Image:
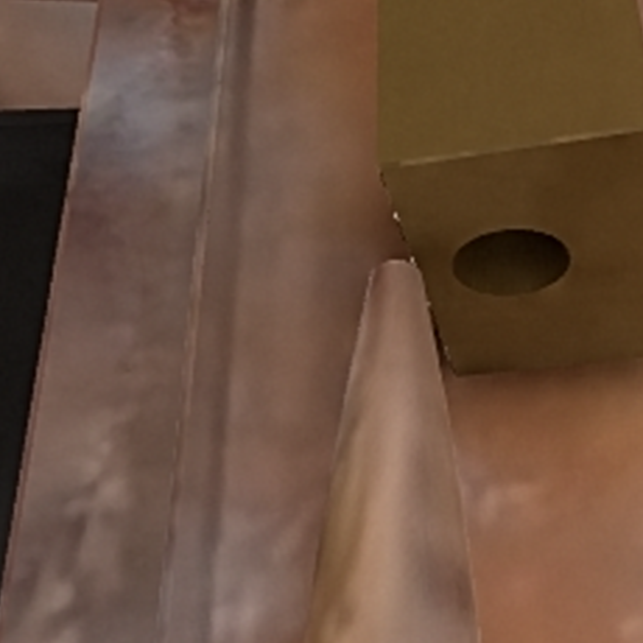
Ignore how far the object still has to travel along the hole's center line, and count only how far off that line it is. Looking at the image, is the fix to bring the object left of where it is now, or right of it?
The fix is to bring it right.
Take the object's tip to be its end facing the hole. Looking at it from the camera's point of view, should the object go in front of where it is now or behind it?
behind
